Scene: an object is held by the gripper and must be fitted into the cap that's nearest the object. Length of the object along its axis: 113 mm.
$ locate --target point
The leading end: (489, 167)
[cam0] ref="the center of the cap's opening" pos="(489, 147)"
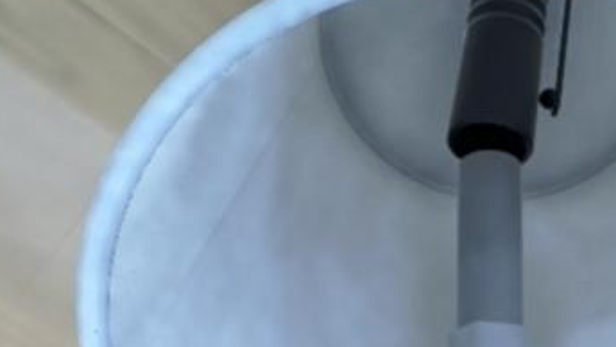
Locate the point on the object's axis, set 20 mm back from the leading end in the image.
(490, 293)
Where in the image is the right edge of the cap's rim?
(526, 152)
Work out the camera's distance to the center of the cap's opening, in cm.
18.5 cm
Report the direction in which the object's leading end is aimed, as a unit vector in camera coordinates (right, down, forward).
[-0.03, -0.90, 0.43]
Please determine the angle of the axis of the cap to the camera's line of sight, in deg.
57°
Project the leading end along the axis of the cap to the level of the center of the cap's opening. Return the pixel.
(492, 149)
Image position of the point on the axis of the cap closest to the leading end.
(487, 165)
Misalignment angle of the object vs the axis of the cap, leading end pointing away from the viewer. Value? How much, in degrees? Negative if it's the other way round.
1
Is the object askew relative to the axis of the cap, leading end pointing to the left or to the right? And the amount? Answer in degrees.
Left, 6°
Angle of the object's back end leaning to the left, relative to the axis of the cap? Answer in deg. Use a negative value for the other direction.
-6
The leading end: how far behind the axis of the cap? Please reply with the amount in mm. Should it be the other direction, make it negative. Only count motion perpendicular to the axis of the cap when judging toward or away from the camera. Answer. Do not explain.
1
